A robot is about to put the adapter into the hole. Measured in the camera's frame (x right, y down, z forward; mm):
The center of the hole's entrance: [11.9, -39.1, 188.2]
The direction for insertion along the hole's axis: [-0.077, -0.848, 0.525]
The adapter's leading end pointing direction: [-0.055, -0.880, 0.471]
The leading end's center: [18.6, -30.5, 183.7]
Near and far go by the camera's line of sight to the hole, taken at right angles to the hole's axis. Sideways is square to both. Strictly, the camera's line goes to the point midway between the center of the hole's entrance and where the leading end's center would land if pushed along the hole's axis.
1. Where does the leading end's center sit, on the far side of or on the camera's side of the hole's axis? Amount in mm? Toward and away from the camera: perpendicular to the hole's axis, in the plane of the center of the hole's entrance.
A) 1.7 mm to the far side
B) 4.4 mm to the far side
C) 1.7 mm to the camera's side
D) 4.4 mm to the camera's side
A

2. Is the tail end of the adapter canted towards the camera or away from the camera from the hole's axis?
Away

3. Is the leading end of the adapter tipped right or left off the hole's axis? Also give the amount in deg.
Right, 2°

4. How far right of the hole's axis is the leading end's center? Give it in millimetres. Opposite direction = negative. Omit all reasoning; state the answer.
5.7
